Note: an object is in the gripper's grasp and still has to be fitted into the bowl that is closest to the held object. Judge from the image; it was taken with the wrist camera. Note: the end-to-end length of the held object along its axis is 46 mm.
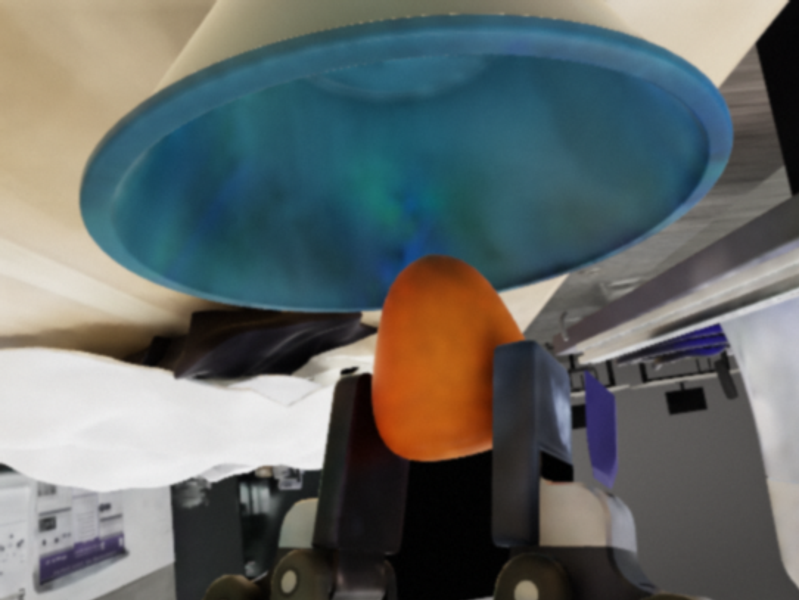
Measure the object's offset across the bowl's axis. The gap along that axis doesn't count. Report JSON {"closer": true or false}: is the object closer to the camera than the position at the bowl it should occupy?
{"closer": false}
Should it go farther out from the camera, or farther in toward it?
Farther in toward the camera, 8.2 mm.
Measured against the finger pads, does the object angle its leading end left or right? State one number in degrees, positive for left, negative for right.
+1.0
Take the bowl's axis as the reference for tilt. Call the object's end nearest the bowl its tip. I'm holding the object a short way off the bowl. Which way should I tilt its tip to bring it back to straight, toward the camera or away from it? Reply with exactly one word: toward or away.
away
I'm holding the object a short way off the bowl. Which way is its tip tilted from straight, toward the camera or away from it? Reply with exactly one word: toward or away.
toward
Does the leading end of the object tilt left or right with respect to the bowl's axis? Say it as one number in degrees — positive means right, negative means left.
-1.4
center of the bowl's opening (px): [426, 239]
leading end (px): [430, 254]
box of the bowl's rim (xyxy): [116, 57, 706, 308]
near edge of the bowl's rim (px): [399, 60]
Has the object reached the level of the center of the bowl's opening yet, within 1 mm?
yes
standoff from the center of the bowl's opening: 0.5 mm
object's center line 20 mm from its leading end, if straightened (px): [443, 339]
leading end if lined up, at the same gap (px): [426, 241]
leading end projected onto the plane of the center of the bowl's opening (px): [430, 251]
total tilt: 4.2°
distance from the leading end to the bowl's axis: 8.2 mm
